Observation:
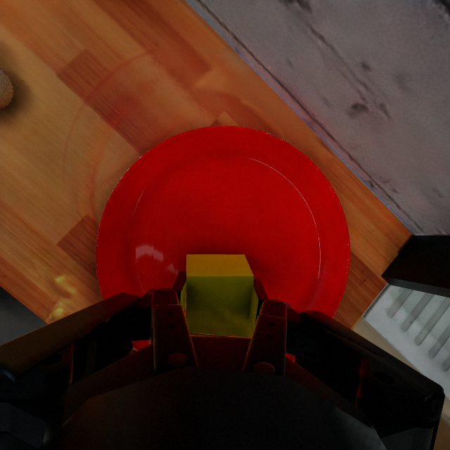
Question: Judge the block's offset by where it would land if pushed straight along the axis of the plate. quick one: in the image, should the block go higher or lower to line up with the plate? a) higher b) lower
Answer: a
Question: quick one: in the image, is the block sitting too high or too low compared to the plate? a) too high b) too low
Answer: b
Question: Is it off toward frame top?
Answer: No
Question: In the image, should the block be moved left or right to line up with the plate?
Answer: Right
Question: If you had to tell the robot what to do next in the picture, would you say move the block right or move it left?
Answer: I'd say move it right.
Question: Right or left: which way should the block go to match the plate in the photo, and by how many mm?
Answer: Right, 12 mm
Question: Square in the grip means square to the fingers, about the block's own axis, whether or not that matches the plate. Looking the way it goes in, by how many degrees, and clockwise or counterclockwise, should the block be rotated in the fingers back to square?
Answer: It should be rotated 4° clockwise back to square.
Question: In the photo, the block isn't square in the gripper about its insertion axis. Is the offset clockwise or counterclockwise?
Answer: Counterclockwise
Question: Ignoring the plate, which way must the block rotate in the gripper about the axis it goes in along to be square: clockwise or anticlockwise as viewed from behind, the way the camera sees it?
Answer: clockwise
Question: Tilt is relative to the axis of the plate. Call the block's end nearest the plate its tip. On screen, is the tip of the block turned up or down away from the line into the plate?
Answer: up
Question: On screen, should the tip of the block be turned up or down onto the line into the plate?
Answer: down
